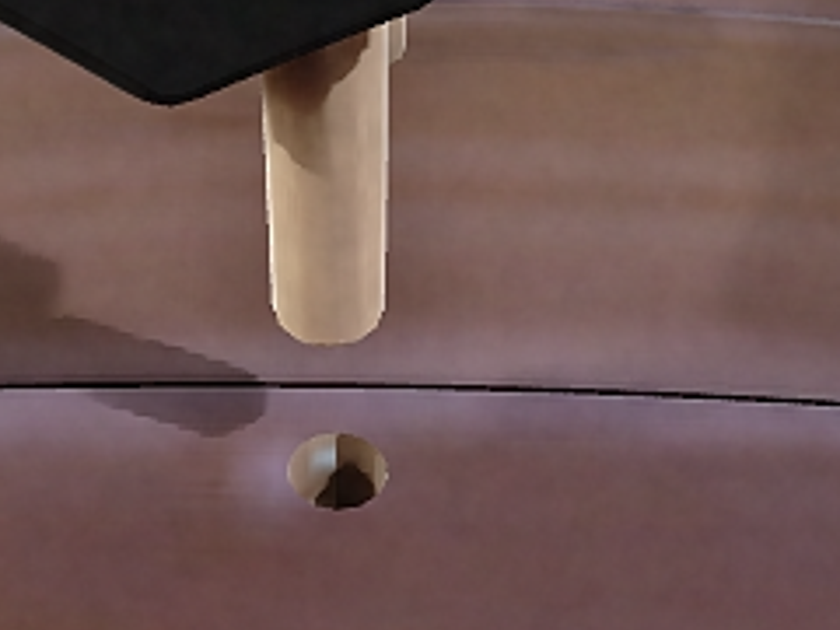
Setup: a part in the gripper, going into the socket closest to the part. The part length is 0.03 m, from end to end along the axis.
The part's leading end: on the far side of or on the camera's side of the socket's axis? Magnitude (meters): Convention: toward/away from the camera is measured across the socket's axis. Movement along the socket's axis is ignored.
far side, 0.0032 m
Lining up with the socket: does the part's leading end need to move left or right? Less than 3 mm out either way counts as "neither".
neither
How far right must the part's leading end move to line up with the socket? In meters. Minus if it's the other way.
0.0004
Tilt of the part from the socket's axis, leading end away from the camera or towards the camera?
towards
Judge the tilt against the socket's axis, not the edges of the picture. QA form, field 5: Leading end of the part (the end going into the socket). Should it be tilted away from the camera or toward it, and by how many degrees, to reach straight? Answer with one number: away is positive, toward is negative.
4.0°
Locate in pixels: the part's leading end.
[328, 317]
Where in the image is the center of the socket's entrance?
[337, 470]
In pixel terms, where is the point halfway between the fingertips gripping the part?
[305, 8]
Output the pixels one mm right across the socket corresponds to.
18.4
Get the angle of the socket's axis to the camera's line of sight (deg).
40.4 degrees
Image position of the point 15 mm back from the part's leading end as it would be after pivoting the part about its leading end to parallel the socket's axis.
[321, 78]
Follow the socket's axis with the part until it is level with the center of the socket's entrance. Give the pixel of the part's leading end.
[329, 427]
